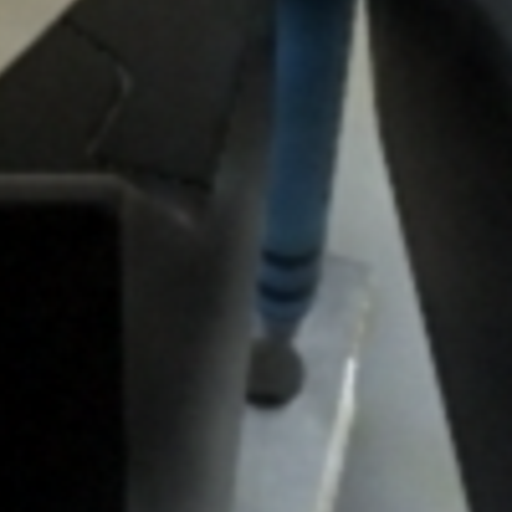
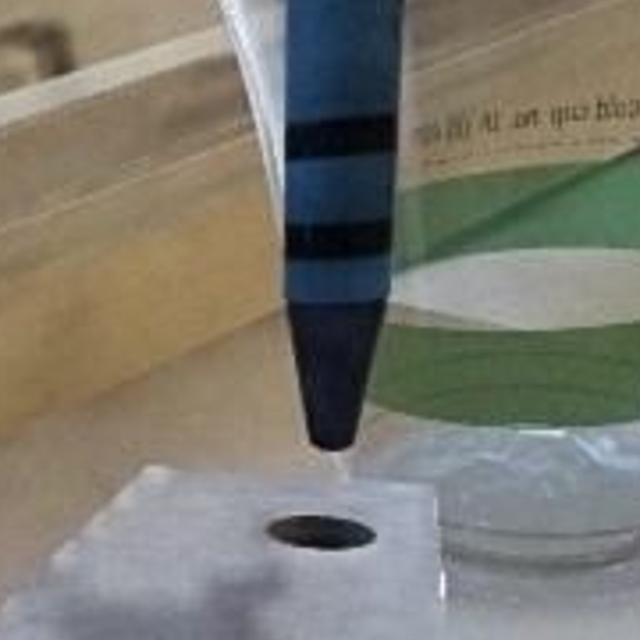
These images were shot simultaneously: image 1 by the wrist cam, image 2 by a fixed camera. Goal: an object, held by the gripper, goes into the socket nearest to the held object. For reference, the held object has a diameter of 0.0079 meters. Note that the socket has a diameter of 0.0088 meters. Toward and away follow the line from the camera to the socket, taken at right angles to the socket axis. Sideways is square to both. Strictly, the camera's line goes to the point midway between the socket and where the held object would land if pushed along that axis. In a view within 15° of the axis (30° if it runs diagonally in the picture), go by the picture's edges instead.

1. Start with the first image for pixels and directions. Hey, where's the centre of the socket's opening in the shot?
(267, 371)

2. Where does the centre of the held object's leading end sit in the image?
(278, 334)

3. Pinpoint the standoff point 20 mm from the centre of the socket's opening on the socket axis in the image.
(279, 276)

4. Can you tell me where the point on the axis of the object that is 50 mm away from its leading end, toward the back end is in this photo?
(302, 79)

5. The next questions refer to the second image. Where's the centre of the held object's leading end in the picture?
(331, 446)

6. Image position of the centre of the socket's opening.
(319, 531)

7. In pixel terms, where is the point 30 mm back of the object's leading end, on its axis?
(342, 53)

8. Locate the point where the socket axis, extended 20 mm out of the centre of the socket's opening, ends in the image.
(328, 290)

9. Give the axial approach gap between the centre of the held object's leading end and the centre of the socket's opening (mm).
7 mm

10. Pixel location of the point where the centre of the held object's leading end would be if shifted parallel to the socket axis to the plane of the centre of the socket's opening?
(328, 529)

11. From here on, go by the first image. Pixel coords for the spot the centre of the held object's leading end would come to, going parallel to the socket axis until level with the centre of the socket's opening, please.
(274, 367)

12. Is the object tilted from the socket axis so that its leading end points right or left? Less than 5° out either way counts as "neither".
neither

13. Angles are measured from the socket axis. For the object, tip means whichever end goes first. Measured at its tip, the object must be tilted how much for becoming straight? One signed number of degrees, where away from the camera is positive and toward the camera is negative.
-5°

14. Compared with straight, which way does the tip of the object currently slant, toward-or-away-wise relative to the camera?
Away from the camera

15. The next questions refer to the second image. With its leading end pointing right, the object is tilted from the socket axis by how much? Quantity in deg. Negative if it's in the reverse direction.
+1

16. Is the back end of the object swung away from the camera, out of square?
No

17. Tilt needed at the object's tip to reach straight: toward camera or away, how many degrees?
Toward, 5°
